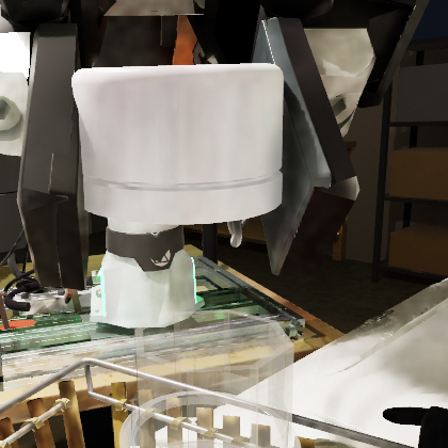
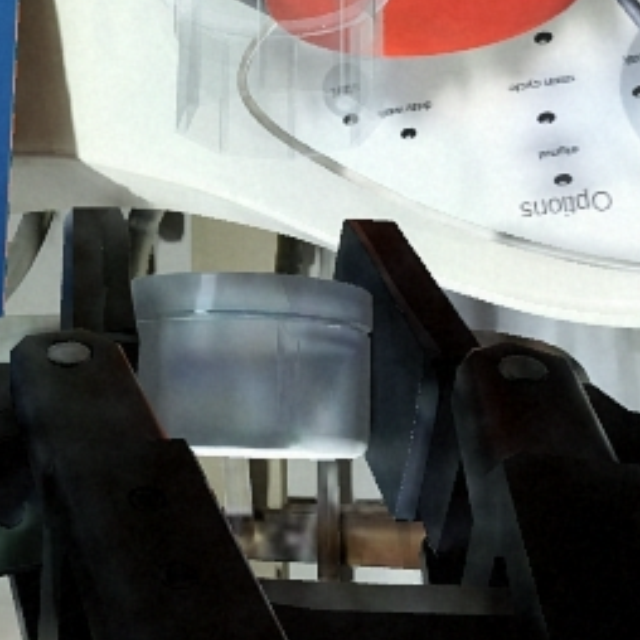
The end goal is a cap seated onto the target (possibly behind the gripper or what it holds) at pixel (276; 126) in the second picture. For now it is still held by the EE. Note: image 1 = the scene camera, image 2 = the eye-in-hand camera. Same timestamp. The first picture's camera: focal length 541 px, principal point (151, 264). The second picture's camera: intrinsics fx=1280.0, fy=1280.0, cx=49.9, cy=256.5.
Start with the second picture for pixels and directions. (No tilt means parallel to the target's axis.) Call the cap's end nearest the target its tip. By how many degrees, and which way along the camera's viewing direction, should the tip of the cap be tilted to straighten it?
4° away from the camera
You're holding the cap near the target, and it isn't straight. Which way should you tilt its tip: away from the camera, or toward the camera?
away
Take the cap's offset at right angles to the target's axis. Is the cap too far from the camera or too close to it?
Too close to the camera, by 3 mm.
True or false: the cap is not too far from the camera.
True
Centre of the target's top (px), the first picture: (209, 336)
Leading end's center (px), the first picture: (177, 198)
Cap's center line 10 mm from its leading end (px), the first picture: (176, 133)
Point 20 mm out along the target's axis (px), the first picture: (207, 216)
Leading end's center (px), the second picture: (241, 293)
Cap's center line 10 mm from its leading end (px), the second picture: (240, 374)
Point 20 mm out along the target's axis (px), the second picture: (274, 277)
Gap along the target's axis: 23 mm
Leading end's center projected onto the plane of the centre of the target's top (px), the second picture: (245, 119)
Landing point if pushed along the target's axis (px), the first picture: (181, 333)
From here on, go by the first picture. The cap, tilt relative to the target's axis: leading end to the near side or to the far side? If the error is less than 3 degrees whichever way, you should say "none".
Far side
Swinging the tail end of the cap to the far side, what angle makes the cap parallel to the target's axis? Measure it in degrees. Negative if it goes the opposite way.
4
